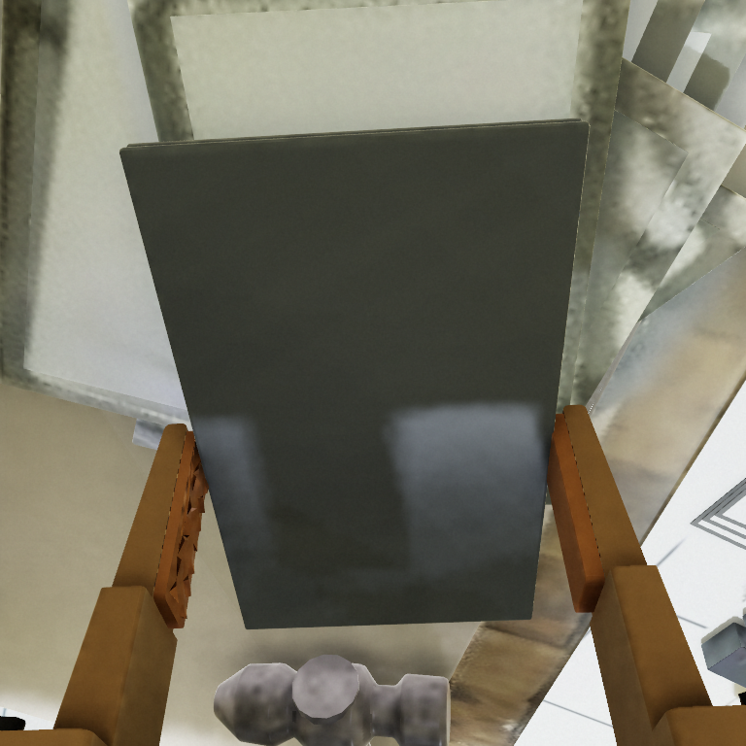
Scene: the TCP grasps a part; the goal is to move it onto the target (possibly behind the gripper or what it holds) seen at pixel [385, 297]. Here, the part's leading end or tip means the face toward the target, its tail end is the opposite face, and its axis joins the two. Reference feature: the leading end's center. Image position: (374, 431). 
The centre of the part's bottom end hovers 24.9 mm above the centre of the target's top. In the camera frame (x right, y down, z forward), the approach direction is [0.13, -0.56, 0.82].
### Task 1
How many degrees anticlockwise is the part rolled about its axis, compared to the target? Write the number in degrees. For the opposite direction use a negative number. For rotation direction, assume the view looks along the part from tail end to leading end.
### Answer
0
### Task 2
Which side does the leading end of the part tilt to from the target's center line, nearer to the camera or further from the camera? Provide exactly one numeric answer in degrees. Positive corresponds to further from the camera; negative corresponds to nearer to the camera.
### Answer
0
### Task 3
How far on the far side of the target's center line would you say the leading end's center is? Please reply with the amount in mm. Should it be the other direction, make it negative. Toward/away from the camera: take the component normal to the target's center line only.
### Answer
14.9
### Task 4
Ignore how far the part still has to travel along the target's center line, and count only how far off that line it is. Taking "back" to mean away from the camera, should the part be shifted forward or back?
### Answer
forward
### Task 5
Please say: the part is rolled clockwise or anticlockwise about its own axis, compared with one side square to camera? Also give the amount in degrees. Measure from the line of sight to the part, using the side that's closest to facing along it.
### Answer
Anticlockwise, 3°
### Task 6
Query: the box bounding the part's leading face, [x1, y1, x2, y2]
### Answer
[122, 116, 586, 619]
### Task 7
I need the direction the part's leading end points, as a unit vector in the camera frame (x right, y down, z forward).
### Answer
[0.00, -0.59, 0.81]
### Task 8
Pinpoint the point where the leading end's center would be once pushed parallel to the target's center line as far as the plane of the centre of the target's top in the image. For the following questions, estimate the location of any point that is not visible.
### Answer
(389, 359)
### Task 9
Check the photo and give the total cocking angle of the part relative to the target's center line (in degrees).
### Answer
8°
